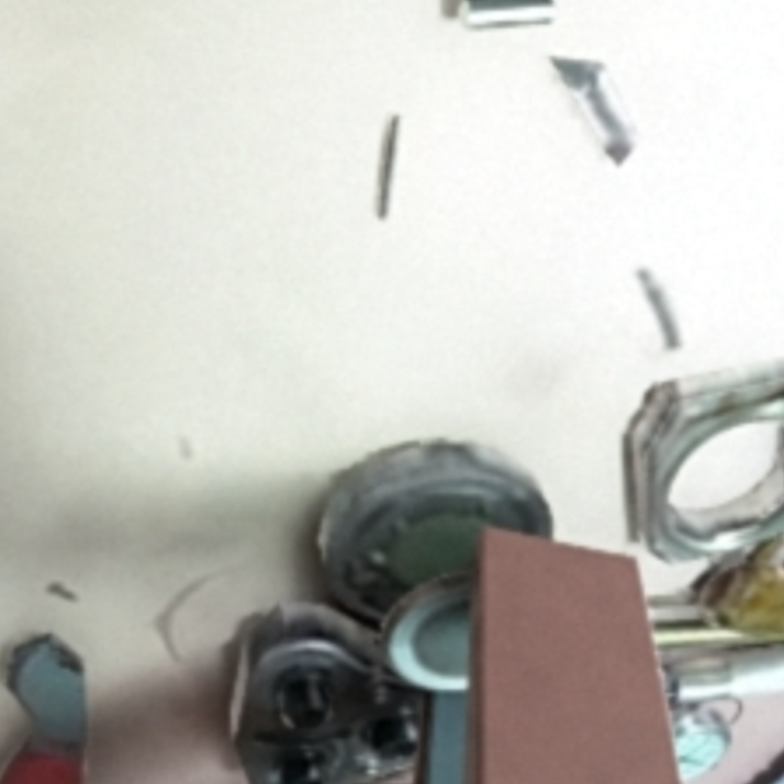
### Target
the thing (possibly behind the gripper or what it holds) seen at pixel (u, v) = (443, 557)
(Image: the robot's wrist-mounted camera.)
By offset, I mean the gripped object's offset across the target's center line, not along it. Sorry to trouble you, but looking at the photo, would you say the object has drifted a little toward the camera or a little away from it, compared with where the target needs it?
away

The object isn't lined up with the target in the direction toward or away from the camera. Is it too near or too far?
Too far
